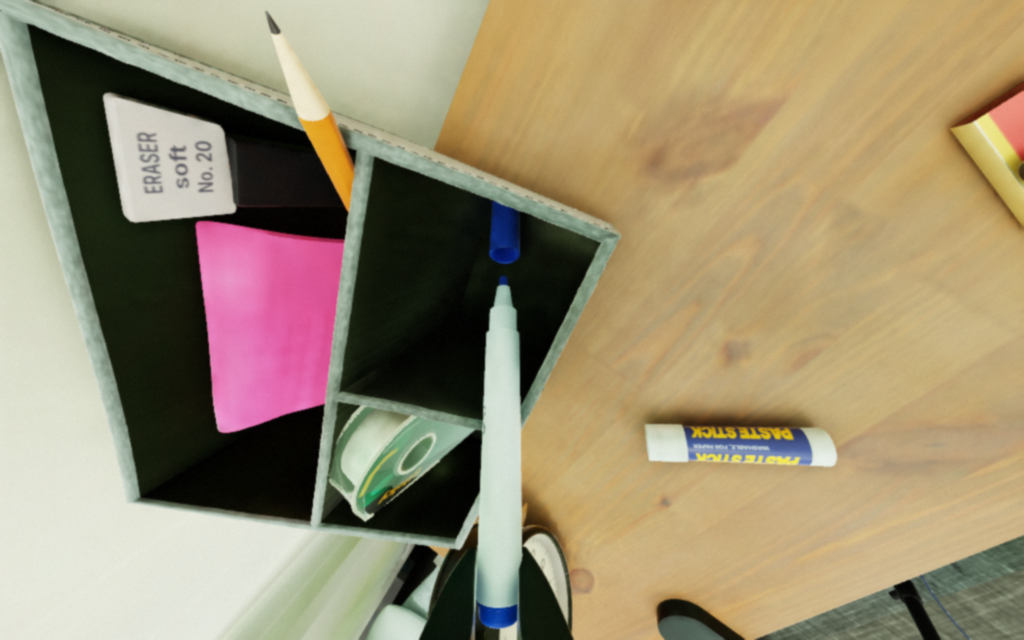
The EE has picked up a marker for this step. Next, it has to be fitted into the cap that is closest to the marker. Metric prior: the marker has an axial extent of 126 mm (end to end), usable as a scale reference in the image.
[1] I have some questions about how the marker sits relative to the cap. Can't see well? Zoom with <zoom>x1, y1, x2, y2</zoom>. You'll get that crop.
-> <zoom>450, 230, 570, 350</zoom>
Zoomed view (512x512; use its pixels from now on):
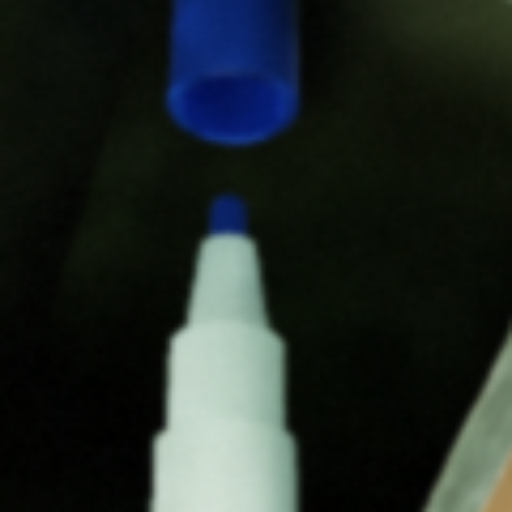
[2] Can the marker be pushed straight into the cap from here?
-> Yes. It's lined up and straight, so slide it straight in.
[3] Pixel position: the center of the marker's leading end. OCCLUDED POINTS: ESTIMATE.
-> (228, 201)
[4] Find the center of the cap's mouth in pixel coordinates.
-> (233, 107)
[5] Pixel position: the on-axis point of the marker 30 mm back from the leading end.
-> (225, 452)
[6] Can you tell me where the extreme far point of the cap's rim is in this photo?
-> (232, 137)
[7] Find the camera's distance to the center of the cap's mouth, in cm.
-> 15.6 cm
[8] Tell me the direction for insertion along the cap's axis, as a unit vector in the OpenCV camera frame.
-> [0.01, -0.92, 0.38]
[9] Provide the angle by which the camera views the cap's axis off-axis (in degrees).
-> 56°
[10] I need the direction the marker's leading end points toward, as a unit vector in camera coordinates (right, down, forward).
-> [0.00, -0.91, 0.40]
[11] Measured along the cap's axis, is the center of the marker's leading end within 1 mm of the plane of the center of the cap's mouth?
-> no
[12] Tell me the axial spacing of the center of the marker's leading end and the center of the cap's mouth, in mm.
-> 12.5 mm
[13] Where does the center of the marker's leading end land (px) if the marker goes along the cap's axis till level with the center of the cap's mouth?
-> (231, 106)
